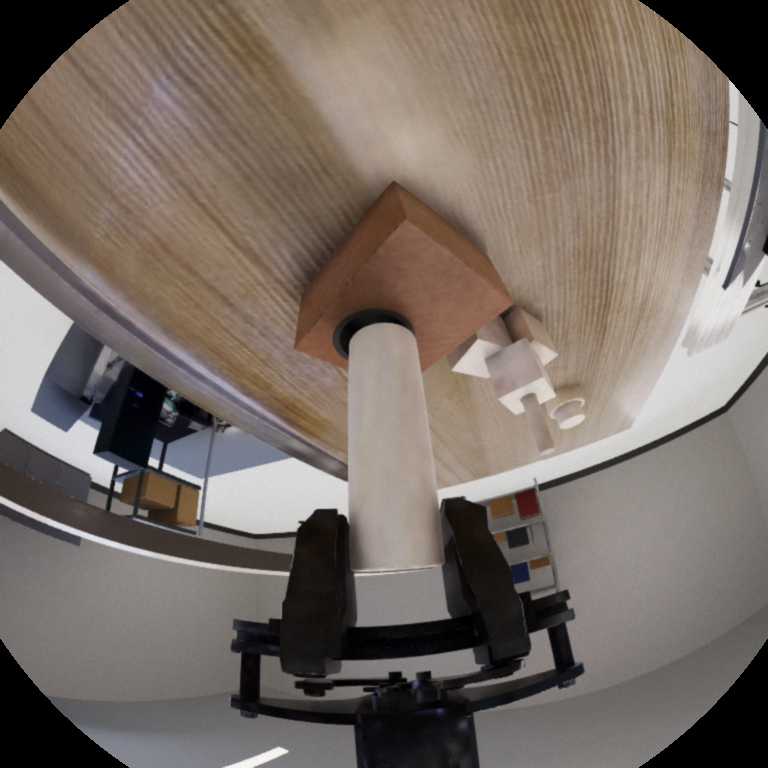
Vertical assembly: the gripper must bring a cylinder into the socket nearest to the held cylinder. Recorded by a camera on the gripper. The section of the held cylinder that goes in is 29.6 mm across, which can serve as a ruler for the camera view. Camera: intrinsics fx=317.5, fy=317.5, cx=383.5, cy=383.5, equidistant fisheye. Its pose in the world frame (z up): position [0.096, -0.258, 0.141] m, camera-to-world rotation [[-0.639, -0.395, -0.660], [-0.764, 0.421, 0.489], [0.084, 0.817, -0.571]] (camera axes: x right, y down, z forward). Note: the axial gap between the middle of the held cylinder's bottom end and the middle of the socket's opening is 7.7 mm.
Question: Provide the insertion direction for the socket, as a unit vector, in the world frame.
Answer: [0.00, 0.00, -1.00]
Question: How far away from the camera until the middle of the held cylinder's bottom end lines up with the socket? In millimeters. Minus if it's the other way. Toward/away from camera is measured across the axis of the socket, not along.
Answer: 3.1
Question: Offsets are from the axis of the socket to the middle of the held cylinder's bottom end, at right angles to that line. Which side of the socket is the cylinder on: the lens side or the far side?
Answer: the lens side
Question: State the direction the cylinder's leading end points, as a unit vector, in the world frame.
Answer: [-0.02, -0.02, -1.00]
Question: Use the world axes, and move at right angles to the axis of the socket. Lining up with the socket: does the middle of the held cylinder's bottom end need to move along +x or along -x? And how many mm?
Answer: -x, 0.3 mm
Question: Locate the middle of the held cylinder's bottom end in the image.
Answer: (382, 346)
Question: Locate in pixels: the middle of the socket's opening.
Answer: (373, 339)
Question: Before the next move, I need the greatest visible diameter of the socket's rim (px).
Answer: 69 px
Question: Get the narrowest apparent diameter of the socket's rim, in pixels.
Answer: 47 px
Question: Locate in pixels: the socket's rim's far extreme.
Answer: (376, 361)
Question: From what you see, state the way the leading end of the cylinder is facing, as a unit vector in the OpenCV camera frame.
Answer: [-0.06, -0.82, 0.57]
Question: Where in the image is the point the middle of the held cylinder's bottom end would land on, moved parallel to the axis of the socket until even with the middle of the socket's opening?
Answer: (381, 334)
